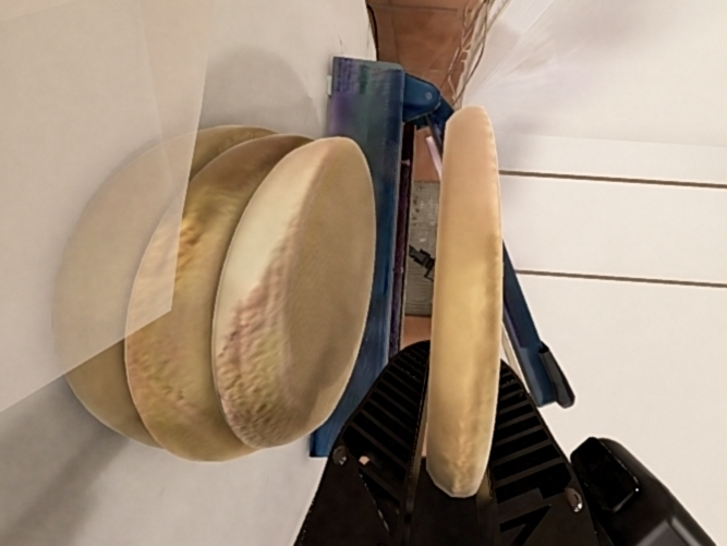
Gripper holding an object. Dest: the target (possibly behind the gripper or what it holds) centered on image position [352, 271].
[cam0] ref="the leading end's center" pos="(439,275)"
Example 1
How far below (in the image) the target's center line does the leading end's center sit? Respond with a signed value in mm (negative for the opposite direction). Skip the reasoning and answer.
-1.1
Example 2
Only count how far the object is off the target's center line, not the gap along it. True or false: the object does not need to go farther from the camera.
False
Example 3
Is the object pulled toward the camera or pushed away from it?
pulled
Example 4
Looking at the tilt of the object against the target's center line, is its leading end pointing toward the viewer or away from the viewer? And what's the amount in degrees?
away, 6°
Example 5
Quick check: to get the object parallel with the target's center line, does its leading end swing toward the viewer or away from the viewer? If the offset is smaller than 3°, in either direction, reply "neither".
toward
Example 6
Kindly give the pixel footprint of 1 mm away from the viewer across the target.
0.4
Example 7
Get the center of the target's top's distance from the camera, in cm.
15.4 cm
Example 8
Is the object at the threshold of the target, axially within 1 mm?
no
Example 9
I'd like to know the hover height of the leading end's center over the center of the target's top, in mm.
48.6 mm
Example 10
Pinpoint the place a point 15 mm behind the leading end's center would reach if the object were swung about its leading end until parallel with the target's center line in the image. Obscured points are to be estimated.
(468,277)
